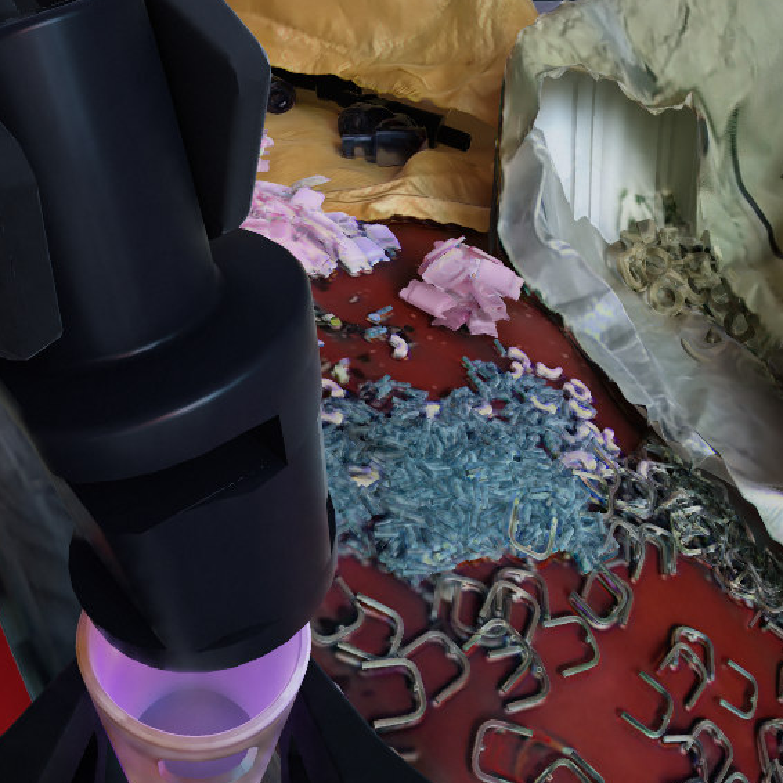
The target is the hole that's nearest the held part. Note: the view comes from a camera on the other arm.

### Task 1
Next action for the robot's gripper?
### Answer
Swing the held part's back end 12° right and 4° to the near side, pivoting on its bottom. Shift the held part 2 mm left and 1 mm to the far side. Then guide it straight in.
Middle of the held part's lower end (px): (207, 559)
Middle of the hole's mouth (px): (193, 633)
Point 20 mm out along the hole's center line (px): (192, 549)
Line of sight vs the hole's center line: 26°
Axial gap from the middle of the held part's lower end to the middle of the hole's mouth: 19 mm
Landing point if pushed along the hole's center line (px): (205, 637)
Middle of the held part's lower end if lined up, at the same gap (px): (192, 554)
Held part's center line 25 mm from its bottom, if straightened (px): (211, 379)
